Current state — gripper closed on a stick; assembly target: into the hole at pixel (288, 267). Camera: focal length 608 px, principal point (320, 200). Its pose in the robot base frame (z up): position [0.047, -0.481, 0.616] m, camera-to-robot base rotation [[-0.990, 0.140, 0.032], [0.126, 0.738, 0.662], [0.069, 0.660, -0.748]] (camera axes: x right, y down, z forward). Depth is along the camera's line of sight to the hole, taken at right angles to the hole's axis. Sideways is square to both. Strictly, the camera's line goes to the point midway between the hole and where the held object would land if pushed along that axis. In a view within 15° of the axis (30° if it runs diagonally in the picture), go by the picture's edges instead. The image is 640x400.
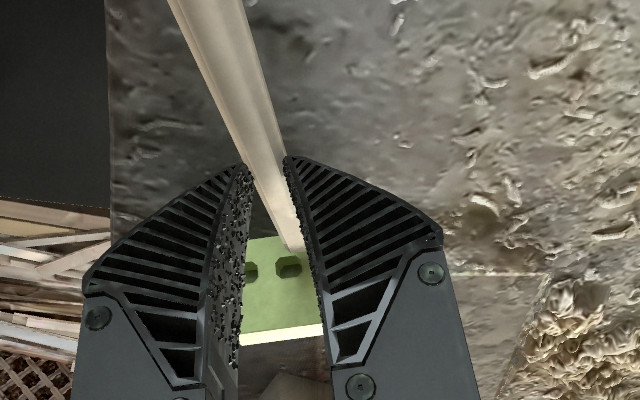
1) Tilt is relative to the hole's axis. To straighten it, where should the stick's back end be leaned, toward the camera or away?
It should be leaned away from the camera.
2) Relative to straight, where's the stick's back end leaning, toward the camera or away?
It's leaning toward the camera.
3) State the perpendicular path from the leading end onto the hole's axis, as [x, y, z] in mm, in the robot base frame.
[6.1, 3.0, 5.7]
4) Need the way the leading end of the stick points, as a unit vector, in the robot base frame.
[0.02, 0.85, -0.53]
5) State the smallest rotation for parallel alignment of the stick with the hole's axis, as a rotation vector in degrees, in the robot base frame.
[4, 1, 1]
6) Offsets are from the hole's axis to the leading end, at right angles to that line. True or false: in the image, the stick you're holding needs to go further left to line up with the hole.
True
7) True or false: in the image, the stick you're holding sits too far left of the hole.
False
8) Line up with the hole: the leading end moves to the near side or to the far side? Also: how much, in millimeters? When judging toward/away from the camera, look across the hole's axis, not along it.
near side, 4.3 mm
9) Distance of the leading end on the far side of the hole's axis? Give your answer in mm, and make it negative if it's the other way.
4.3
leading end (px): (297, 242)
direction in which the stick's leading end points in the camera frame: [0.05, 0.28, 0.96]
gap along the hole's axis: 13.1 mm
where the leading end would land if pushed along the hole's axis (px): (301, 250)
